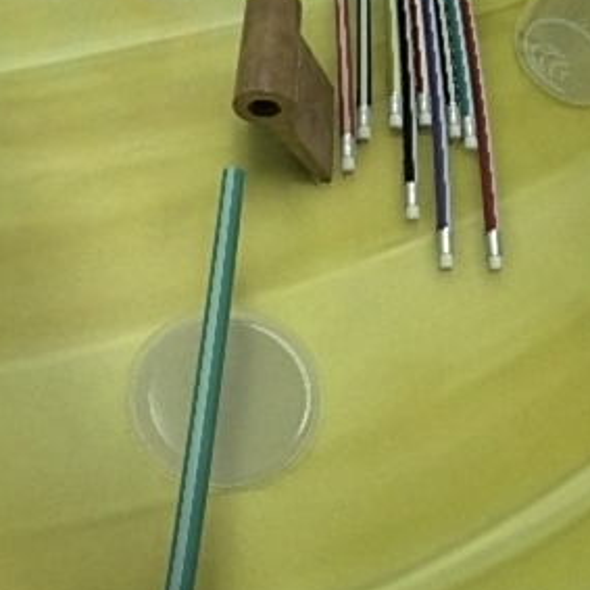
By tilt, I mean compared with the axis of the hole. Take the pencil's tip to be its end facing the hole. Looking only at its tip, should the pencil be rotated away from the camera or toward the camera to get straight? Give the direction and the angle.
Toward the camera, 3°
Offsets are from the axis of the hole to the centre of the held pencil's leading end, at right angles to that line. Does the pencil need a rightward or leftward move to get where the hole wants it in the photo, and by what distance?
Rightward, 8 mm
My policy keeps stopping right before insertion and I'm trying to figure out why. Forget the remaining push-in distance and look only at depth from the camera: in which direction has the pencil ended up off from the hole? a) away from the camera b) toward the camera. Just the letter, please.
b
